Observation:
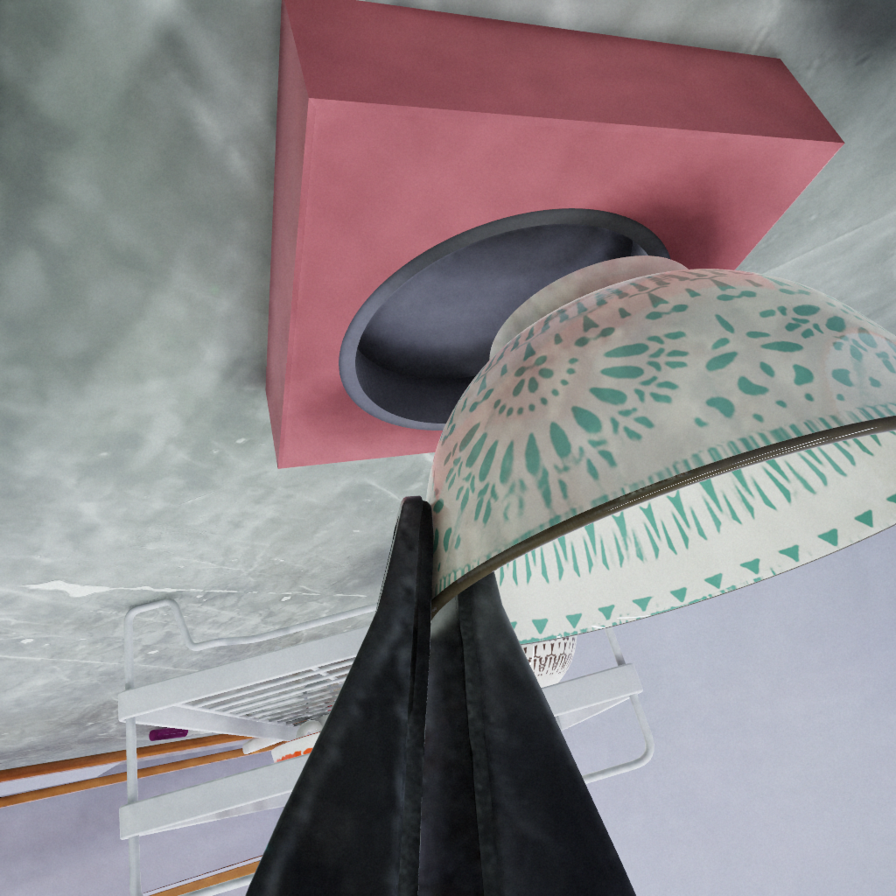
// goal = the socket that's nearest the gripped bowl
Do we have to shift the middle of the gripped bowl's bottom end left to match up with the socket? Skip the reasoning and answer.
yes
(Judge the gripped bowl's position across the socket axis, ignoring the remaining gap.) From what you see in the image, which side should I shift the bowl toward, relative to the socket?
The left
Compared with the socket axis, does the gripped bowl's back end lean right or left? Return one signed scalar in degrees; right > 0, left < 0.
-0.4
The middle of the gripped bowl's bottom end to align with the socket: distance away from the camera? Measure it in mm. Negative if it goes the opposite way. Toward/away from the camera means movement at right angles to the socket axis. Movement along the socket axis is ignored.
0.8
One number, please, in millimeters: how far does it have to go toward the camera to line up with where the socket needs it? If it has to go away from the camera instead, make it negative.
-0.8 mm
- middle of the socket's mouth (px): (507, 342)
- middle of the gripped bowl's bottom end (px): (591, 331)
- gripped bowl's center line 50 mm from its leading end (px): (668, 512)
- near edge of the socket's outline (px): (459, 248)
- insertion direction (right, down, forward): [-0.25, -0.87, 0.43]
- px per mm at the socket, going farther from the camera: 2.1
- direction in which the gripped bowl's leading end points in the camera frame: [-0.24, -0.87, 0.43]
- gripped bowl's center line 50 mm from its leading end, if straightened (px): (669, 512)
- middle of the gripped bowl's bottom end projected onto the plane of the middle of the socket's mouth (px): (581, 309)
